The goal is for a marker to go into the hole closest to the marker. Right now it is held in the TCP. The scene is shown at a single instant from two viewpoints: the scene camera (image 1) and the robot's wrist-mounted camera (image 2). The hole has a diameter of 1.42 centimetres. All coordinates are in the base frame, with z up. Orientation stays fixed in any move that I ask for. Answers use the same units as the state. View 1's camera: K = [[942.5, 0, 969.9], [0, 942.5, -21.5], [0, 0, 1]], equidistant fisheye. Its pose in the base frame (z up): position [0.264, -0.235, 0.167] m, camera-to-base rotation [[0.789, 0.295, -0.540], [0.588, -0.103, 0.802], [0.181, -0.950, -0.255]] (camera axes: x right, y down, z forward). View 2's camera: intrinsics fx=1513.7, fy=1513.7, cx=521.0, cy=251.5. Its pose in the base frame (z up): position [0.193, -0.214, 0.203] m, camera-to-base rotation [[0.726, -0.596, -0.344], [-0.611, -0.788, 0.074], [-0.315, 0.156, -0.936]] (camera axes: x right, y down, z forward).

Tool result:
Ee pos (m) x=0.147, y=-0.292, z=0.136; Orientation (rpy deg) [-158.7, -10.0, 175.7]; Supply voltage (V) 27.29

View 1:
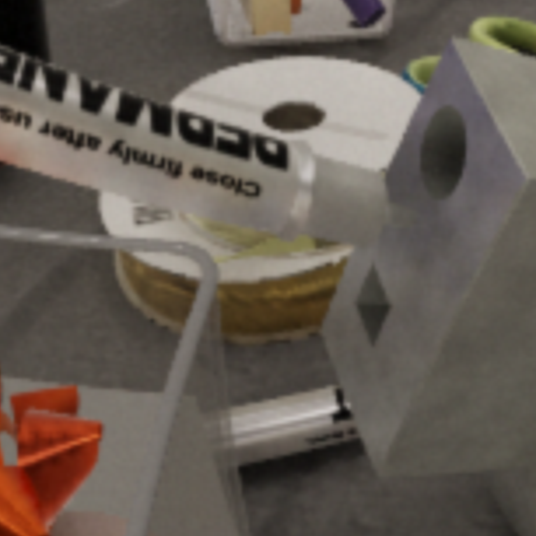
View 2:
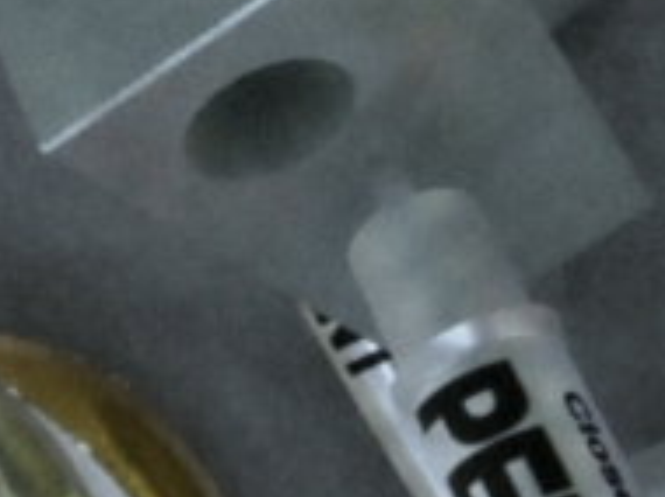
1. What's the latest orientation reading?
[-158.7, -10.0, 175.7]
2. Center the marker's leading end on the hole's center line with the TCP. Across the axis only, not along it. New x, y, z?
x=0.146, y=-0.288, z=0.146
